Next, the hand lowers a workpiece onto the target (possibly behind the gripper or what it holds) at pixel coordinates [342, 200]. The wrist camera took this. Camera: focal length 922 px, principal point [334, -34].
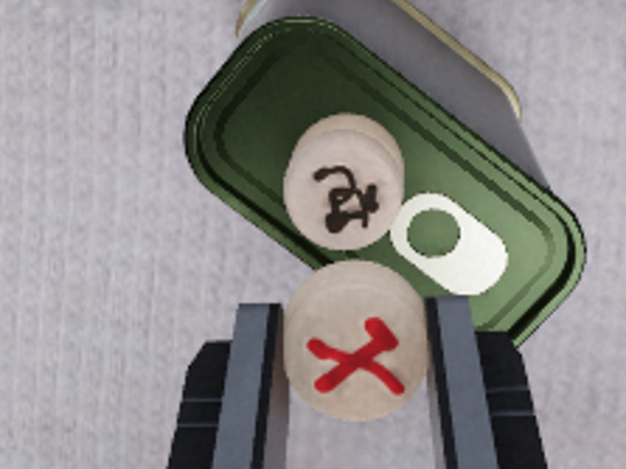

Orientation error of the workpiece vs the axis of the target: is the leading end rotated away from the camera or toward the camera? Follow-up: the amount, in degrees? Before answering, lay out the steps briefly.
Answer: If it were straight, the workpiece would be seen about 33° from end-on
It's seen about 29° from end-on
Its rear end leans 33 - 29 = 4° toward the camera, so its leading end points away from the camera
Answer: 4 degrees away

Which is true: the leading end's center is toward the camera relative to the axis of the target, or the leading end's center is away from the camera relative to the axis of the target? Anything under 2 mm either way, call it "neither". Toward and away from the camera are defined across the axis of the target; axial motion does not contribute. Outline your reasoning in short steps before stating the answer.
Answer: Leading end at [355, 323], target at [342, 200]
Gap along the axis ≈ 33.9 mm
Pushed straight on, it lands at [356, 226]
Its miss has a component of 26.3 px away from the camera
Scale that way ≈ 4.54 px/mm
Offset = 26.3 / 4.54 = 5.8 mm
Answer: Away
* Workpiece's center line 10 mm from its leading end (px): [355, 355]
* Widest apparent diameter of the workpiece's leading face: 140 px
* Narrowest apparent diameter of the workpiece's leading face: 131 px
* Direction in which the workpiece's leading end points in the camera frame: [0.03, -0.13, 0.99]
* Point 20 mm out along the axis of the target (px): [340, 249]
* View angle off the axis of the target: 26 degrees
